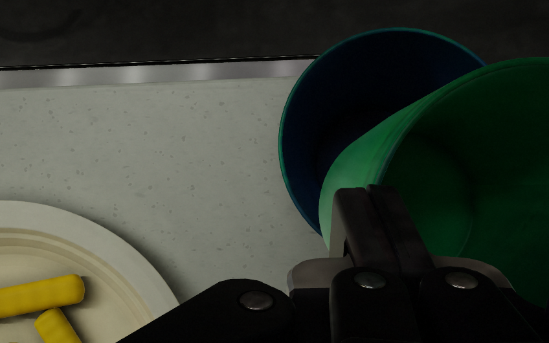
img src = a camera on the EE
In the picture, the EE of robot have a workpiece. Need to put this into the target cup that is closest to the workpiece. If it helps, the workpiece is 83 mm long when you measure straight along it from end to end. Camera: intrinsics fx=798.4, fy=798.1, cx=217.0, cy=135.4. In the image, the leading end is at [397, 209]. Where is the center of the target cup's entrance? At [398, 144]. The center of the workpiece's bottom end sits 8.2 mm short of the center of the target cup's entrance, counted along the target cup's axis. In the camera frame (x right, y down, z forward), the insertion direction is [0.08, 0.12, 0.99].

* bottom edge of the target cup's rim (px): [402, 261]

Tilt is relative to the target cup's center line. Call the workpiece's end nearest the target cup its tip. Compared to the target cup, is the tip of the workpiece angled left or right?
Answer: Left.

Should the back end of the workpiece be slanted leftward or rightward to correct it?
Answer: It should be slanted leftward.
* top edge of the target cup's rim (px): [395, 30]

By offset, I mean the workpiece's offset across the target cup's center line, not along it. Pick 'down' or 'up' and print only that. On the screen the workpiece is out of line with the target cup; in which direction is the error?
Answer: down

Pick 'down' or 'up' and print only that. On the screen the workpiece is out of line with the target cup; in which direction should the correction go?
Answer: up
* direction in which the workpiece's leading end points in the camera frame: [-0.15, 0.00, 0.99]

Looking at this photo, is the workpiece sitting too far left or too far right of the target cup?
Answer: It's sitting too far left.

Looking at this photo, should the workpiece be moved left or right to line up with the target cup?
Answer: It should be moved right.
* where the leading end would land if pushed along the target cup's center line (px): [393, 210]
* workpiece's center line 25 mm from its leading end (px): [430, 216]

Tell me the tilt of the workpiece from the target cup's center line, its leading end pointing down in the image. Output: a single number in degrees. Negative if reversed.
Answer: -7

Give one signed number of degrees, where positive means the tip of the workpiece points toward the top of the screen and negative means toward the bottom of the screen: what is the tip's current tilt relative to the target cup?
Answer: 7
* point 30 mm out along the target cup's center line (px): [413, 132]
